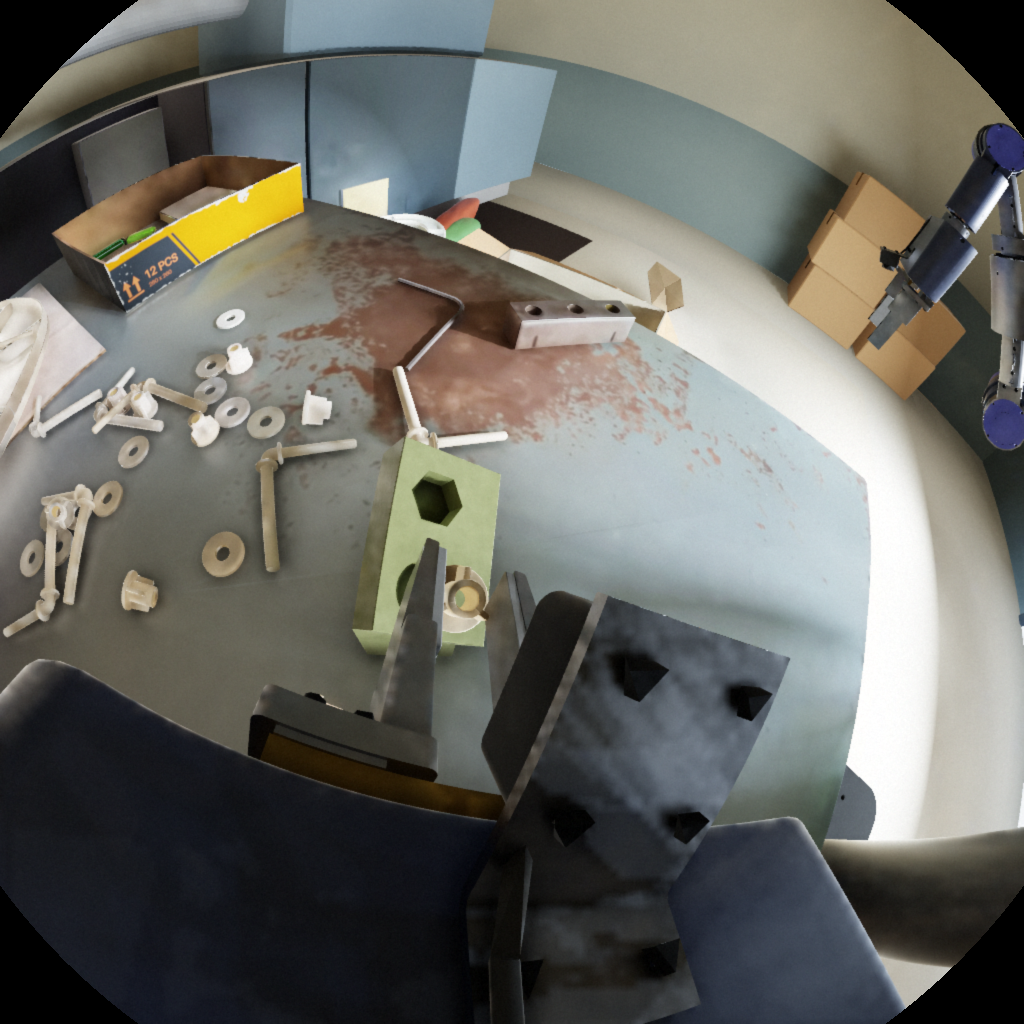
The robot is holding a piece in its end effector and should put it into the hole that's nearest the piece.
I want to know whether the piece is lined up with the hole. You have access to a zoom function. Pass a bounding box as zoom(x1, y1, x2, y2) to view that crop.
zoom(380, 530, 530, 680)
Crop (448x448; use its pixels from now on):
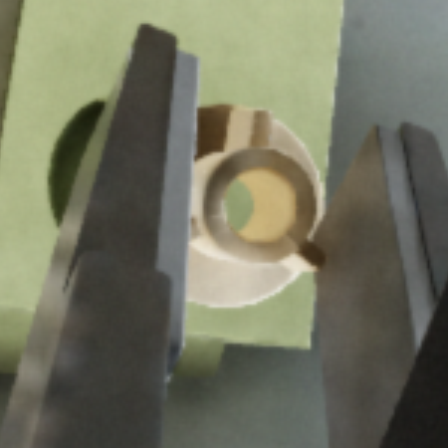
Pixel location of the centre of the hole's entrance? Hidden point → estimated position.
(134, 185)
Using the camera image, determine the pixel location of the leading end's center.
(221, 205)
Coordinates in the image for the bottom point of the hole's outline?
(144, 279)
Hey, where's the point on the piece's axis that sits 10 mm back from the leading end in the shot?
(241, 205)
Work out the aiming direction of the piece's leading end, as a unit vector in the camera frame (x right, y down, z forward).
[-0.34, 0.19, 0.92]
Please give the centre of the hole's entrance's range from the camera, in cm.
17.4 cm
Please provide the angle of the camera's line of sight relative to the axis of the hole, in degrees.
28
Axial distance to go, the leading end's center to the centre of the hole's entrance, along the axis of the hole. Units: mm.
21.4 mm
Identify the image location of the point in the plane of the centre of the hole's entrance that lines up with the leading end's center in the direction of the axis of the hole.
(137, 212)
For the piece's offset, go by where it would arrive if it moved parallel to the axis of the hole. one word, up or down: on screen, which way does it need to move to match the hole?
up
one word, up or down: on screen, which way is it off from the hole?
down
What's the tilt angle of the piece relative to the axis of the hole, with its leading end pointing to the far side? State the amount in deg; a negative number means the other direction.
19
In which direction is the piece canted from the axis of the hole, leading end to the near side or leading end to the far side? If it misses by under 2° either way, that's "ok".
Far side
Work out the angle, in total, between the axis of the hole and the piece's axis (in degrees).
19
